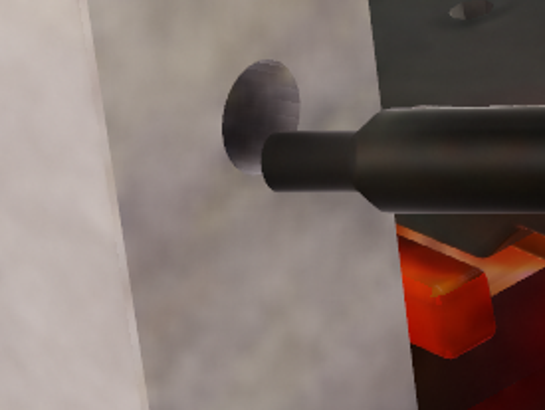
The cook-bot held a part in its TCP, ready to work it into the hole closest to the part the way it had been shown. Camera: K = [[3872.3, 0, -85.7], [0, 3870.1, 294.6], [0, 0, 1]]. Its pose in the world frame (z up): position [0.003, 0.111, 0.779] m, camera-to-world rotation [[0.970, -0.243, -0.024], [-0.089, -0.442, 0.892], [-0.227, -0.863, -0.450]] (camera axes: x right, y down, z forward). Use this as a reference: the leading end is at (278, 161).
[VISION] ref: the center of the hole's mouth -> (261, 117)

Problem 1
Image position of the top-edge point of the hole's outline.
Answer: (273, 59)

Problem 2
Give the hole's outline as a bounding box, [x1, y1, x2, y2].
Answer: [221, 58, 300, 175]

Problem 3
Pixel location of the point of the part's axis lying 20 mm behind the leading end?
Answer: (450, 160)

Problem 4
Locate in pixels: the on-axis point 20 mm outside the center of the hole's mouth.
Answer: (418, 149)

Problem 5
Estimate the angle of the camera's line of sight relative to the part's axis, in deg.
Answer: 54

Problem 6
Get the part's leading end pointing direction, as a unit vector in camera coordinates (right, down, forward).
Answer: [-0.75, -0.02, 0.66]

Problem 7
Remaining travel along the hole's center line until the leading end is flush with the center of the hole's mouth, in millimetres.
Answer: 4.5 mm

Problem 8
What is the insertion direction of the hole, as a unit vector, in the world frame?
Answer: [-0.64, 0.77, 0.00]

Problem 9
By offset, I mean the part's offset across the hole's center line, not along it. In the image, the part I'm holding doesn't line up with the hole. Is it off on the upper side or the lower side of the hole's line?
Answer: lower

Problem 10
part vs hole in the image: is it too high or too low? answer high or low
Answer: low

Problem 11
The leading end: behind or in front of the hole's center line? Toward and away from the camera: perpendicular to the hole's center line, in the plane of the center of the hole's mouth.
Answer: In front

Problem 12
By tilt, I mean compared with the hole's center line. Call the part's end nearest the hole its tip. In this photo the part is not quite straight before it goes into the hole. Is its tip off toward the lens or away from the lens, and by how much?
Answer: Toward the lens, 3°

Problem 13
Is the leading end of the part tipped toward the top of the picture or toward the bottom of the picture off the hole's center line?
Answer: Down

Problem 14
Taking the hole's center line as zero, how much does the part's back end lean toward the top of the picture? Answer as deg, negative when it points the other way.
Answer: 10

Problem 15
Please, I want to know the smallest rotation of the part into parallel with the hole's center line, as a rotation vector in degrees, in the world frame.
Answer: [5, 4, -8]
